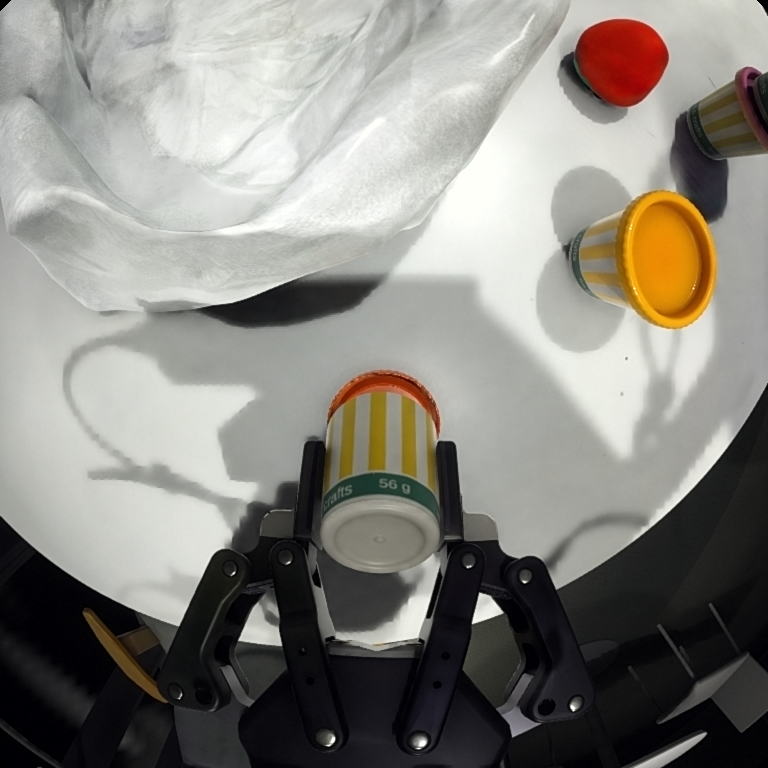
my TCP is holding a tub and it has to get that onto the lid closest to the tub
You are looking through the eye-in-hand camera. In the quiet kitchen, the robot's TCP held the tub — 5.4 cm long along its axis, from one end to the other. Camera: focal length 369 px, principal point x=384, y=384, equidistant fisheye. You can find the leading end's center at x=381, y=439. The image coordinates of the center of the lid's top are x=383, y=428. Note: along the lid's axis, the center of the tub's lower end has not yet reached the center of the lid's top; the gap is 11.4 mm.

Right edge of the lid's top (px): x=430, y=429
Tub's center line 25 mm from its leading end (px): x=380, y=480
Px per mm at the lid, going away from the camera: 2.1
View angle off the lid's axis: 22.5 degrees
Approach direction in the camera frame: [0.01, -0.27, 0.96]
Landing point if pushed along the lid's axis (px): x=381, y=428
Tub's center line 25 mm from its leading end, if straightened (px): x=380, y=467

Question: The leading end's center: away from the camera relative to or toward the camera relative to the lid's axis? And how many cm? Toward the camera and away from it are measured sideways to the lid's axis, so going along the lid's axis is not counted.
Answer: 0.02 cm away

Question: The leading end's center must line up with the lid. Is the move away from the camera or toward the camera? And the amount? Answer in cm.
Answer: 0.02 cm toward

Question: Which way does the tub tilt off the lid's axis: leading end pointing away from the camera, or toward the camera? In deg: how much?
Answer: 13.4 degrees toward

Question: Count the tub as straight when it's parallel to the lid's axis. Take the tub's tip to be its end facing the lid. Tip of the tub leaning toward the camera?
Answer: Yes

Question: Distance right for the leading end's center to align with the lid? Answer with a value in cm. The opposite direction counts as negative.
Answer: 0.08

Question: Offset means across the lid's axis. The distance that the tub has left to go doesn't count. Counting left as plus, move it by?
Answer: -0.8 mm
